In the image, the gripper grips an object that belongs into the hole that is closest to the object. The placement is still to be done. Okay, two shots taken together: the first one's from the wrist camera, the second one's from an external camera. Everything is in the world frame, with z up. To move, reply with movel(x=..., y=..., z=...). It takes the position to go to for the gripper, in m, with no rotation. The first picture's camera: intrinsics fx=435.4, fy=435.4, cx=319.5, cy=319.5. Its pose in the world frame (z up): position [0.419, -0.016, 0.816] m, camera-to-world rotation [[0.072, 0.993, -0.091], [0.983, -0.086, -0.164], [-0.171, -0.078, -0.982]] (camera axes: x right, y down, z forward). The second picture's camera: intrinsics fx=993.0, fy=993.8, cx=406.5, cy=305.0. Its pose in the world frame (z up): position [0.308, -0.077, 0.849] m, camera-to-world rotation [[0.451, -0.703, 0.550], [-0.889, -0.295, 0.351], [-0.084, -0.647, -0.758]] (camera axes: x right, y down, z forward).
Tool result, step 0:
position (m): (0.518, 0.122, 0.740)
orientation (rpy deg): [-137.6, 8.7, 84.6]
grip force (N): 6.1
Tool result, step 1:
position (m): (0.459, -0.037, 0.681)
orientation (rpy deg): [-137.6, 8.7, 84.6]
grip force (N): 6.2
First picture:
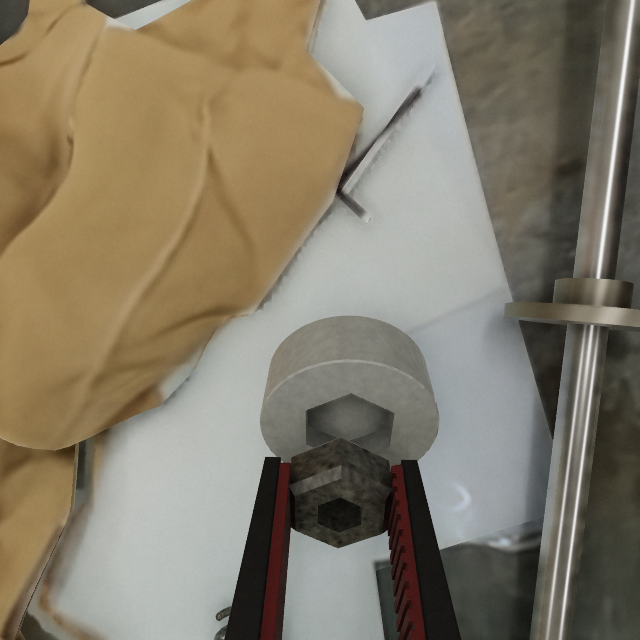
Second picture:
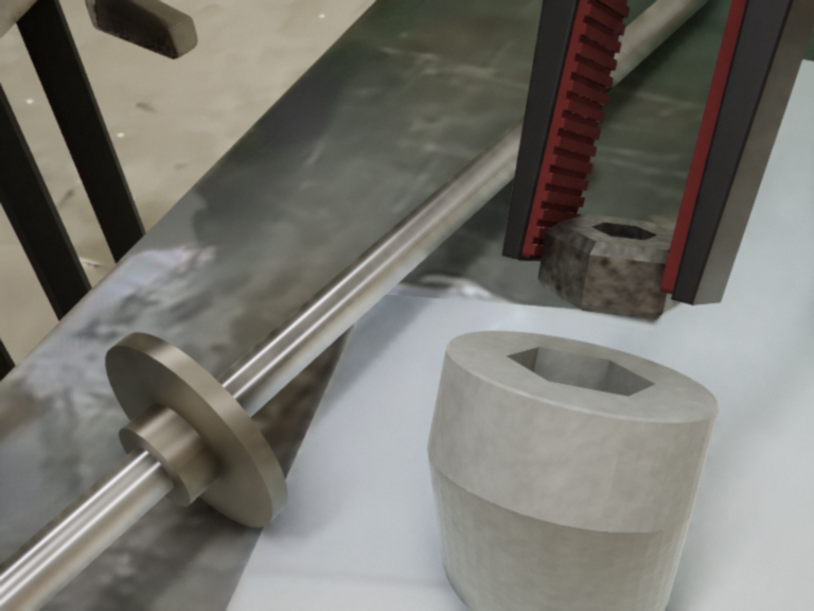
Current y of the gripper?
-0.037
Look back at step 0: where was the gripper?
(0.518, 0.122, 0.740)
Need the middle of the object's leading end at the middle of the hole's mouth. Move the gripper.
movel(x=0.447, y=-0.035, z=0.666)
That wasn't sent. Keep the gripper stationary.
movel(x=0.459, y=-0.037, z=0.681)
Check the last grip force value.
6.2 N
